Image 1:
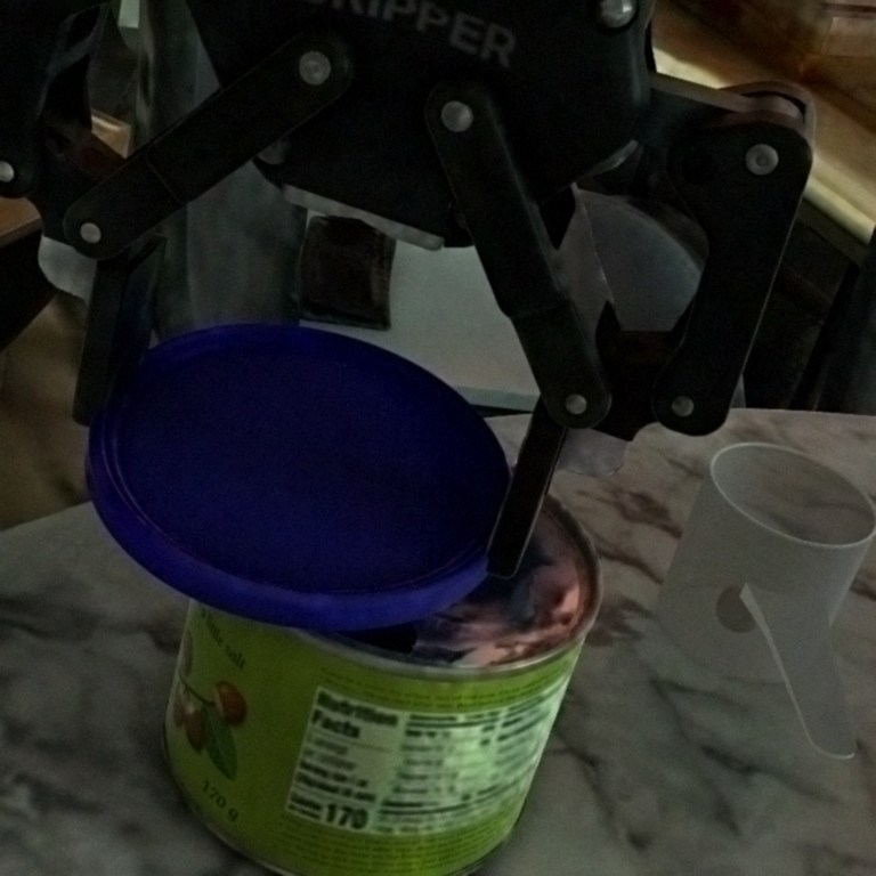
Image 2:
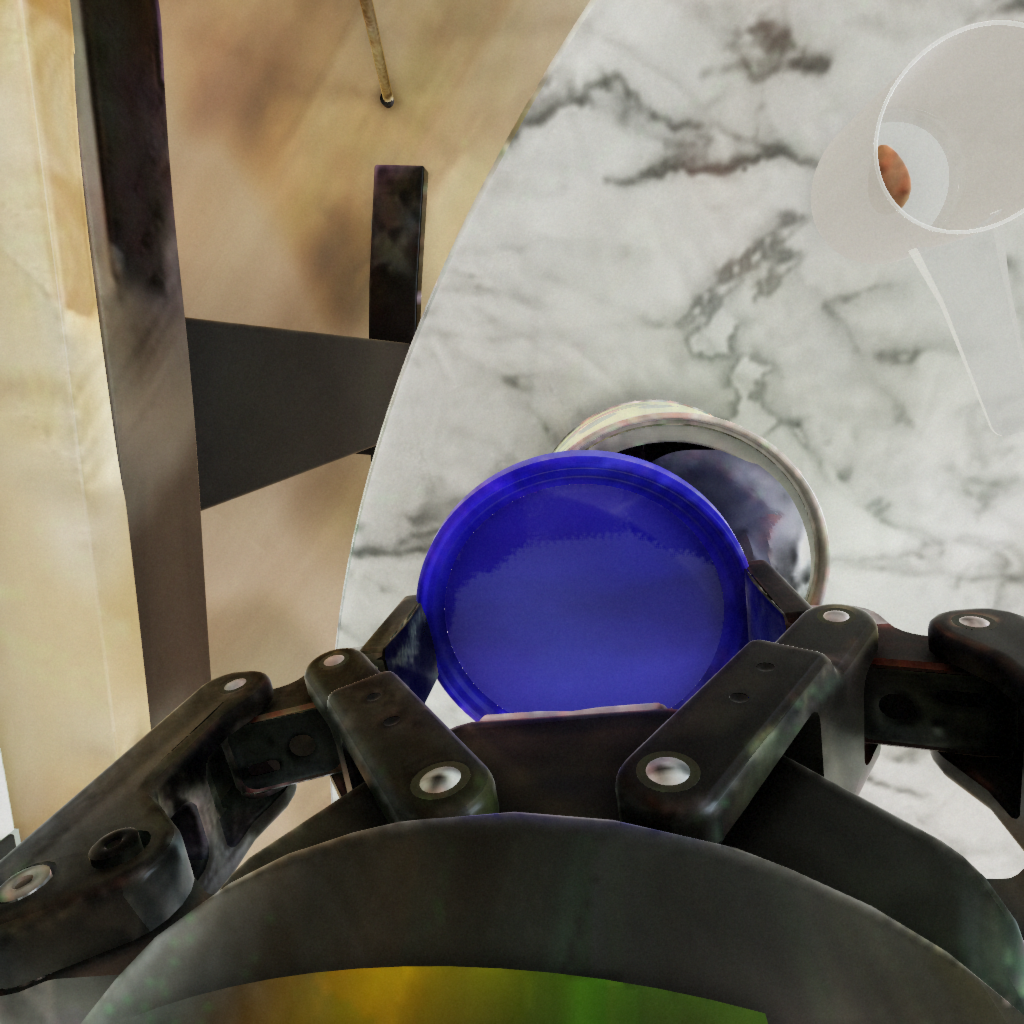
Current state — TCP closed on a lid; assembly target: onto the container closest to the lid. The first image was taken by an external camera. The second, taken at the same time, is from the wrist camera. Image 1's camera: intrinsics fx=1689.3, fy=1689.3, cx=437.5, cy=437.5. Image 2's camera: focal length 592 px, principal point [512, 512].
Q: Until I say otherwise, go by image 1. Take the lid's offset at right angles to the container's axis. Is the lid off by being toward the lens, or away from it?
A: Toward the lens, 2.7 mm.
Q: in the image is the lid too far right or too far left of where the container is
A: too far left
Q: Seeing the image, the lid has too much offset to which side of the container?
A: The left
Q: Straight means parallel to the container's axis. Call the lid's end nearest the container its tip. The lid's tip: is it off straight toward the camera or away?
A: Away, by 6°.
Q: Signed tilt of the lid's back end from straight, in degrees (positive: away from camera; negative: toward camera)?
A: -6°
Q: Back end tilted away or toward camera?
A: toward
